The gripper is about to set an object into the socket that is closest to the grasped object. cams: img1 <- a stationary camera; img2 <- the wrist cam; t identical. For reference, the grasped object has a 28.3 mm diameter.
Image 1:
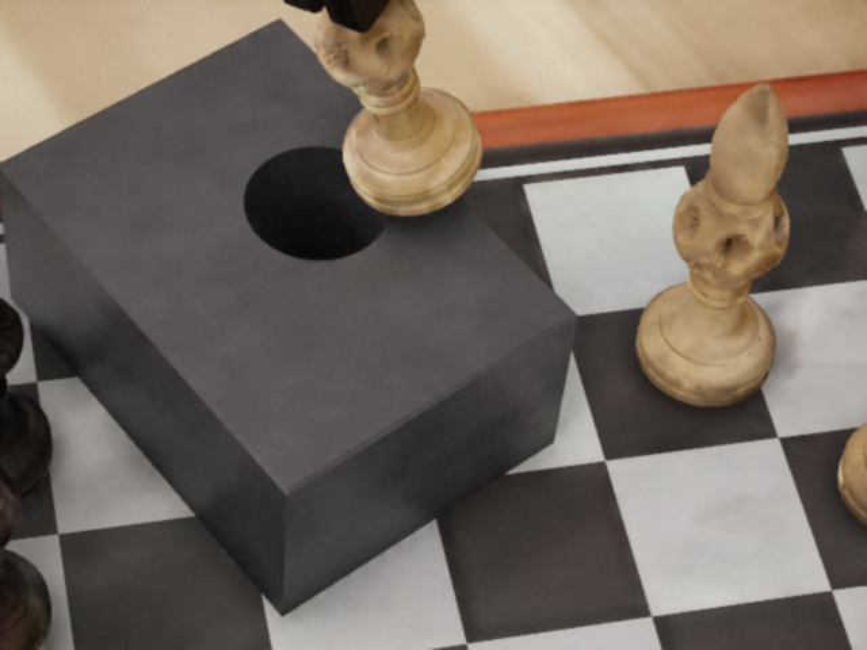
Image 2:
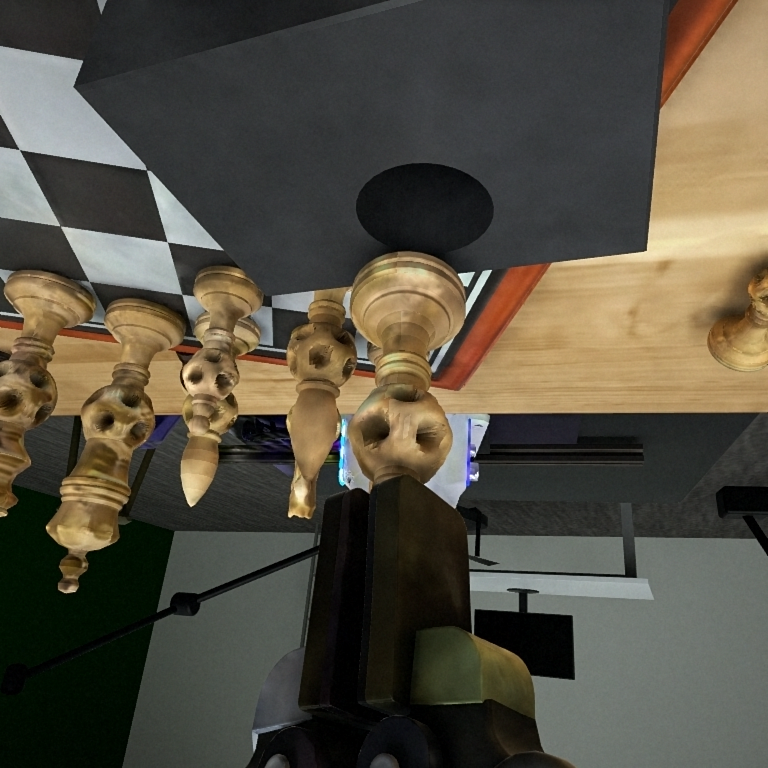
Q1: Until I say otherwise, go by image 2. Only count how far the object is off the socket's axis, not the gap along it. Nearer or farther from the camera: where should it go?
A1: nearer

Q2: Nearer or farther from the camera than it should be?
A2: farther

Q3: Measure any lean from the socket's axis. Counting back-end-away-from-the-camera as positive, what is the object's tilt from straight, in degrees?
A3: -16.6 degrees

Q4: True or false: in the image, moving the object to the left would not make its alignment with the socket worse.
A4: False

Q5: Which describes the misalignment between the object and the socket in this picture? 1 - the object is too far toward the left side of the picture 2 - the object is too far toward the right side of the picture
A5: 1
